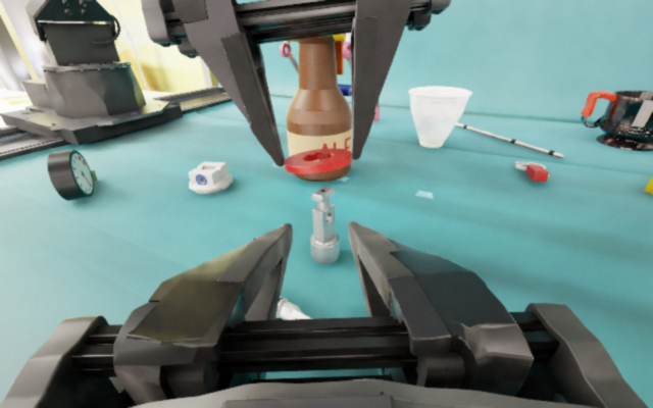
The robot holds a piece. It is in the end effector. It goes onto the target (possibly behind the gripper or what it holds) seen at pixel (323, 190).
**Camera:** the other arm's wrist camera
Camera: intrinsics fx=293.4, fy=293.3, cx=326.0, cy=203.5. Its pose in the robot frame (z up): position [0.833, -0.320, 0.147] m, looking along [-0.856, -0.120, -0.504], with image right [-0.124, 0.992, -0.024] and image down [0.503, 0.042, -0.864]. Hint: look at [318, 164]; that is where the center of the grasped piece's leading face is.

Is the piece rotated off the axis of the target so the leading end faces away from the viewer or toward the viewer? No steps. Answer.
Toward
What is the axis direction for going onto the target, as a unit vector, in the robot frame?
[0.00, 0.00, -1.00]
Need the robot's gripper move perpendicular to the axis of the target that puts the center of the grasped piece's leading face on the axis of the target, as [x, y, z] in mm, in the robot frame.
[1.8, 2.7, 0.0]
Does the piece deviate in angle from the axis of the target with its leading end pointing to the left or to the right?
Right
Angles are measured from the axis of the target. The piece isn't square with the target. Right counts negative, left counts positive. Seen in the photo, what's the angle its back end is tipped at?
5°
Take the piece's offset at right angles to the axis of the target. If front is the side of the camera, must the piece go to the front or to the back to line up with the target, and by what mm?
To the front, 2.2 mm.
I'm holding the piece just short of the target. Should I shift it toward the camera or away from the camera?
I should shift it toward the camera.
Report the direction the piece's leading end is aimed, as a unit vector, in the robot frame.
[0.11, 0.11, -0.99]
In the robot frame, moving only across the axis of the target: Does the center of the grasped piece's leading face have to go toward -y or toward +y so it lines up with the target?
+y
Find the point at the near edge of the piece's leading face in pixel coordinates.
[318, 174]
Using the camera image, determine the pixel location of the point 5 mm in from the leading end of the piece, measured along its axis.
[317, 156]
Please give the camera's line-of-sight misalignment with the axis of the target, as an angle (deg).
62 degrees
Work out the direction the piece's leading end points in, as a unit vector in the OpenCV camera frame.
[0.12, 0.91, 0.39]
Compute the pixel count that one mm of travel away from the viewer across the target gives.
0.7
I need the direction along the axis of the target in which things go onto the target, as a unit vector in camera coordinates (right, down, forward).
[0.02, 0.86, 0.50]
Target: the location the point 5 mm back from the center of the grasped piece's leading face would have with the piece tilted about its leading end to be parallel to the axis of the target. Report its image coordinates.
[318, 156]
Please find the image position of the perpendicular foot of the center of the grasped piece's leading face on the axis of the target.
[322, 165]
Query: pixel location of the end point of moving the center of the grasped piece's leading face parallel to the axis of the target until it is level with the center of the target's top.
[319, 189]
